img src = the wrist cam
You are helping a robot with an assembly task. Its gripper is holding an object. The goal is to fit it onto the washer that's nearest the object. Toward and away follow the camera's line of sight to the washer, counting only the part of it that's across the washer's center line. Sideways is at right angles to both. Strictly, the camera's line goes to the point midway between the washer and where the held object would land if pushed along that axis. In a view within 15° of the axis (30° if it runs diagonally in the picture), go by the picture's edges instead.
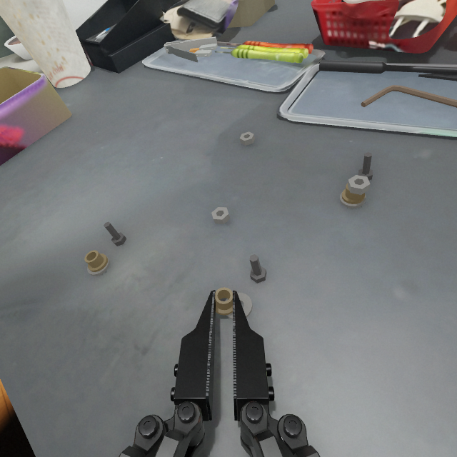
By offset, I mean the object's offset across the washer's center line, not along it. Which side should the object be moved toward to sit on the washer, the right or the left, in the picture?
right
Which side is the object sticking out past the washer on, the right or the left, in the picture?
left
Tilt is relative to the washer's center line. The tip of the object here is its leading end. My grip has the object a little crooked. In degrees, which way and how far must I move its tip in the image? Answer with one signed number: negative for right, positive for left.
-10.7°
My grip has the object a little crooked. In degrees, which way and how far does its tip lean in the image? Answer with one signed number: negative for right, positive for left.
10.7°
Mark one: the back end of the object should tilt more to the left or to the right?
left
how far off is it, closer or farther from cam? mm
farther, 3.8 mm
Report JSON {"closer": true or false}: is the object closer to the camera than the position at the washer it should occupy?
{"closer": false}
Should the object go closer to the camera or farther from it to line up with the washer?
Closer
